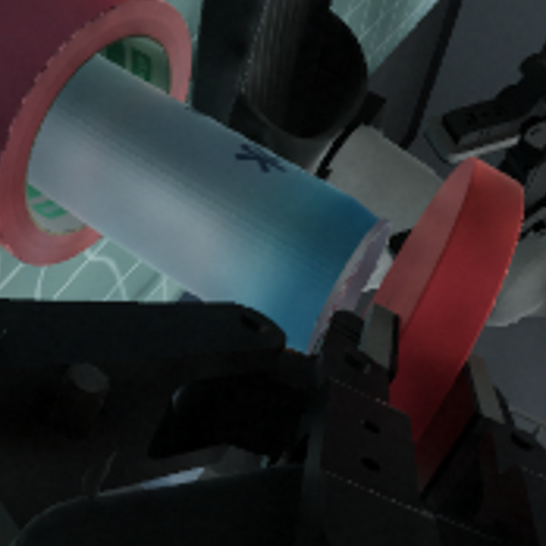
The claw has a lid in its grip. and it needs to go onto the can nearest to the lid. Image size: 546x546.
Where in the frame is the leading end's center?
(384, 310)
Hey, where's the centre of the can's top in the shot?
(353, 292)
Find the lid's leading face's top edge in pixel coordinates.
(465, 157)
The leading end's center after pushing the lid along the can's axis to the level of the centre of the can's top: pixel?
(344, 288)
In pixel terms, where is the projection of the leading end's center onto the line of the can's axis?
(388, 311)
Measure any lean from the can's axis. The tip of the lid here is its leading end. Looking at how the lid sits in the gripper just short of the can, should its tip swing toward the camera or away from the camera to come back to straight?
Its tip should swing 10° away from the camera.
